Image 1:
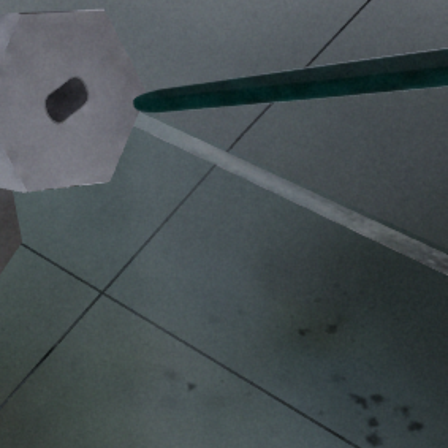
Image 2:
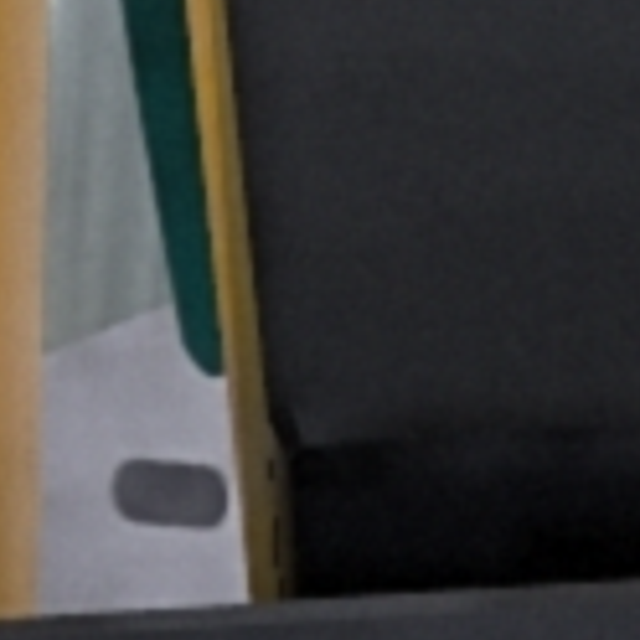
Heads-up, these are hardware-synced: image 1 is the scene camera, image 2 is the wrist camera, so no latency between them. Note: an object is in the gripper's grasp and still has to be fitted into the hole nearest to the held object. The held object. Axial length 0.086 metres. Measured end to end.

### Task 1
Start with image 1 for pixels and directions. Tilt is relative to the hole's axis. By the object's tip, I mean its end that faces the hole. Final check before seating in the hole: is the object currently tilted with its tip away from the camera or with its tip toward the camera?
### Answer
It is tilted with its tip 13.0° toward the camera.
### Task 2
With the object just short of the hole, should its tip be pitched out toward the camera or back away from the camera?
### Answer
Back away from the camera
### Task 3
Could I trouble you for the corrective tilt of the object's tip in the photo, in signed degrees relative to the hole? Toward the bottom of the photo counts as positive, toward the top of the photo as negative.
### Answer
-8.4°
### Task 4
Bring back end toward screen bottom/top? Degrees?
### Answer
Toward screen bottom, 8.4°
